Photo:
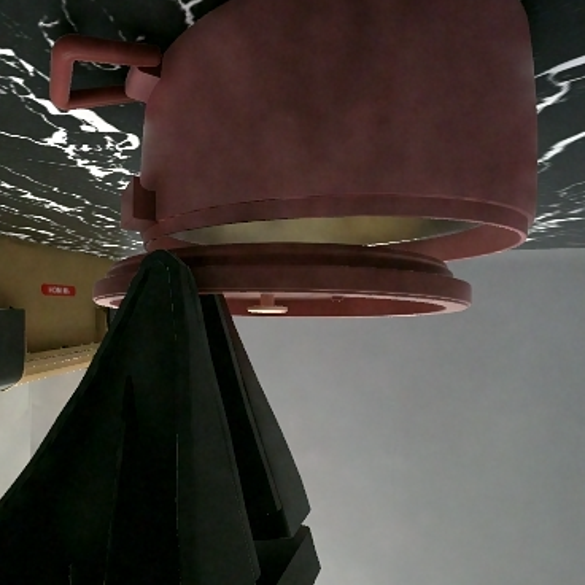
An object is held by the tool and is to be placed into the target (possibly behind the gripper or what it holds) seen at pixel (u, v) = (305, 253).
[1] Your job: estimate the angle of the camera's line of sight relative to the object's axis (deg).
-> 82°
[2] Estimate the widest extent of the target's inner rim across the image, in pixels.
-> 373 px
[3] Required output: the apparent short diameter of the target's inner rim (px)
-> 53 px
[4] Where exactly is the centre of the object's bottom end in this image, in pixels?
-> (261,278)
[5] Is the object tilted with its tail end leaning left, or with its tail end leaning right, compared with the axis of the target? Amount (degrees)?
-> right, 1°
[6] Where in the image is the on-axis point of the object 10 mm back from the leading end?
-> (261,300)
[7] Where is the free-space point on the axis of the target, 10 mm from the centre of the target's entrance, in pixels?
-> (304,276)
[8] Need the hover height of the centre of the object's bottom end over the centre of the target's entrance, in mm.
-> 11 mm
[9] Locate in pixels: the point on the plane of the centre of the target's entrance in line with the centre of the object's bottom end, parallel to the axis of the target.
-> (262,253)
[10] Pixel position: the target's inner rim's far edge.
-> (298,269)
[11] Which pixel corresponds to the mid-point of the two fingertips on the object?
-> (151,274)
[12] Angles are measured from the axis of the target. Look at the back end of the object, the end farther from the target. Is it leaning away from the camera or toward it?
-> Toward it
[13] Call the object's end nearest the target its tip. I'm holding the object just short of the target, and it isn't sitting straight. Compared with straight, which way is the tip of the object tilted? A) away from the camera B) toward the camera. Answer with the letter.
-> A
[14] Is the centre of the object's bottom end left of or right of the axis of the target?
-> left
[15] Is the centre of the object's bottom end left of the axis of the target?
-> yes
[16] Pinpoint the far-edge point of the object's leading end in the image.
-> (267,294)
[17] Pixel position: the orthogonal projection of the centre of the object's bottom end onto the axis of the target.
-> (304,279)
